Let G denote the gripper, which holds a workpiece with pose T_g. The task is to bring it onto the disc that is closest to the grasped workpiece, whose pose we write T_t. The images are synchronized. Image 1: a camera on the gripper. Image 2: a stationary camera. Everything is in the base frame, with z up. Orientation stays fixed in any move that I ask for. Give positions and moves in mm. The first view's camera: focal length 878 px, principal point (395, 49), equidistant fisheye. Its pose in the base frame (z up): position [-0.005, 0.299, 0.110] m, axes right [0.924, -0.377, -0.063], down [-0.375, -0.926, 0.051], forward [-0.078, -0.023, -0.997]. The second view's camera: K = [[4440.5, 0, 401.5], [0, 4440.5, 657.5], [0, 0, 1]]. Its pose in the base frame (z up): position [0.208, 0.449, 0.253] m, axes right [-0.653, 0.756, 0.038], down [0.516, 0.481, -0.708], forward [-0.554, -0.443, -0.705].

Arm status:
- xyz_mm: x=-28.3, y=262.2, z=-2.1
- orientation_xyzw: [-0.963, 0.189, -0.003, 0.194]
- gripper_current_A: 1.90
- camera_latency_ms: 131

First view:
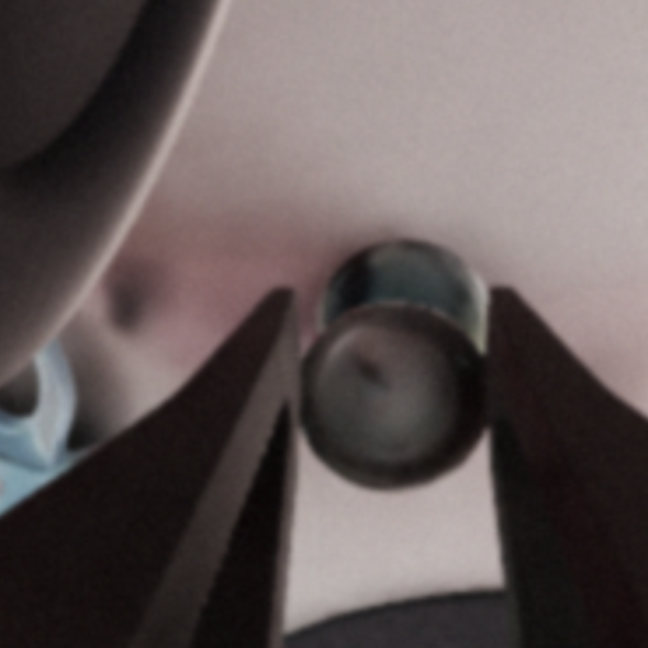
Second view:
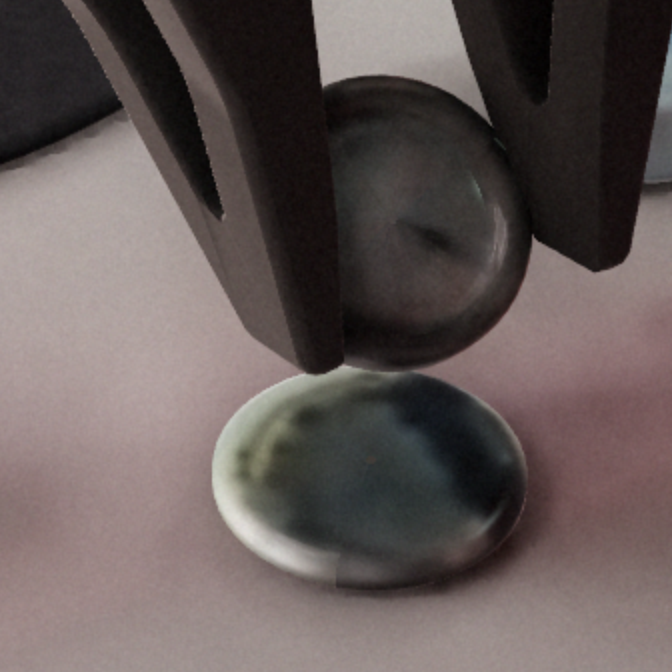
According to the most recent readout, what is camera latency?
131 ms

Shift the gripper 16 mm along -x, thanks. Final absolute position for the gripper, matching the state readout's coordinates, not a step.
x=-44.3, y=262.2, z=-2.1
